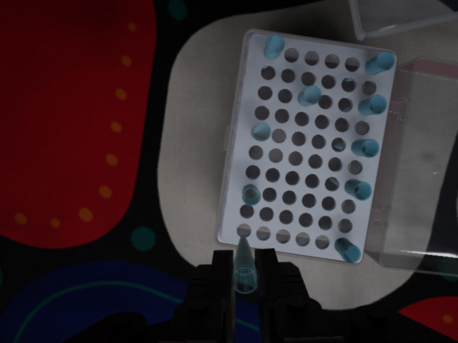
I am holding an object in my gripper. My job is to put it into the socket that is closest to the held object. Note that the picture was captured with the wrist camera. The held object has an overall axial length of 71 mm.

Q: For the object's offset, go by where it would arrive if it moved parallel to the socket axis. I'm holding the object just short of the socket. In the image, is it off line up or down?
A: up
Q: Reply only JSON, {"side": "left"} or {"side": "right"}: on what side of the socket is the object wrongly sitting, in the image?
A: {"side": "left"}
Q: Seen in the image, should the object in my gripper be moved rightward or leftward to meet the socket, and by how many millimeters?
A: Rightward, 1 mm
